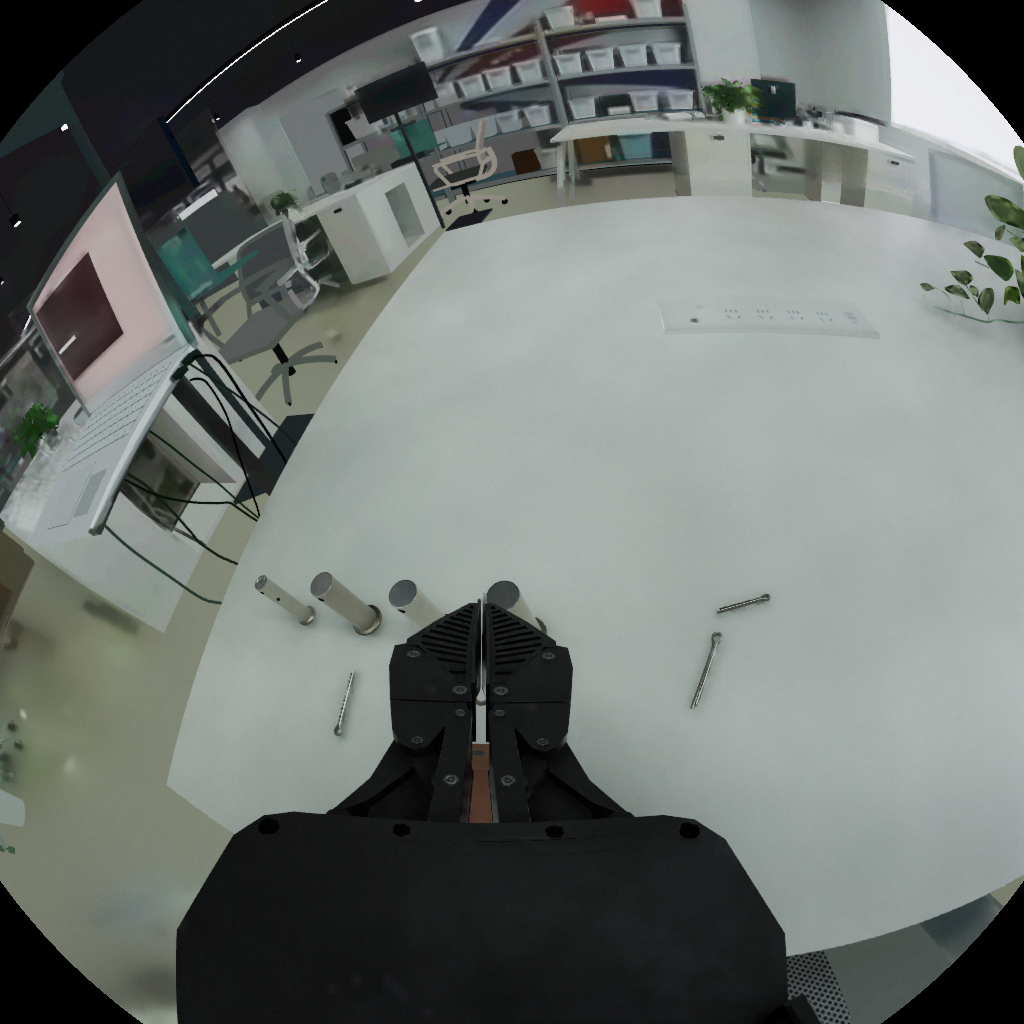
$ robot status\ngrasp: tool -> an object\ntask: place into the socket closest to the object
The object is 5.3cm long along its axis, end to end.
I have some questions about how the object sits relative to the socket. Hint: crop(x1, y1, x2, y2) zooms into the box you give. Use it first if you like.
crop(430, 620, 590, 780)
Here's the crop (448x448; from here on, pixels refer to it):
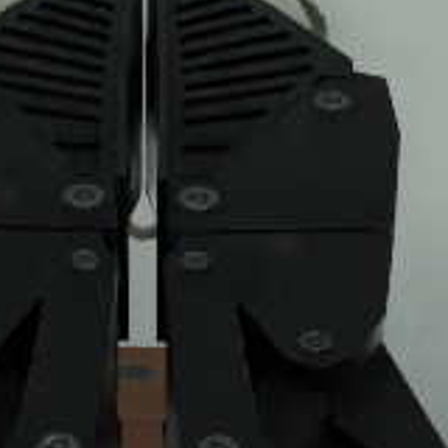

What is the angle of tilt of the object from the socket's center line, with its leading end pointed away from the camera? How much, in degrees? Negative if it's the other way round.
-3

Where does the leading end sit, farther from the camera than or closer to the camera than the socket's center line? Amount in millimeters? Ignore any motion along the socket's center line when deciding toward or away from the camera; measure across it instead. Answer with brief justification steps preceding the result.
Leading end at [143, 240], socket at [126, 371]
Gap along the axis ≈ 24.8 mm
Pushed straight in, it lands at [143, 373]
Its miss has a component of 1.2 px closer to the camera
Scale that way ≈ 2.28 px/mm
Offset = 1.2 / 2.28 = 0.5 mm
Answer: Closer, 0.5 mm

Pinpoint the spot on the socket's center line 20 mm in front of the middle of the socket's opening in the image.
[126, 265]

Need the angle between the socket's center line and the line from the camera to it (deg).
66 degrees

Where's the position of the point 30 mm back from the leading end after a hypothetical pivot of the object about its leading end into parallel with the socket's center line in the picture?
[145, 66]

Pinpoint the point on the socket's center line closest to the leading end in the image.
[126, 239]
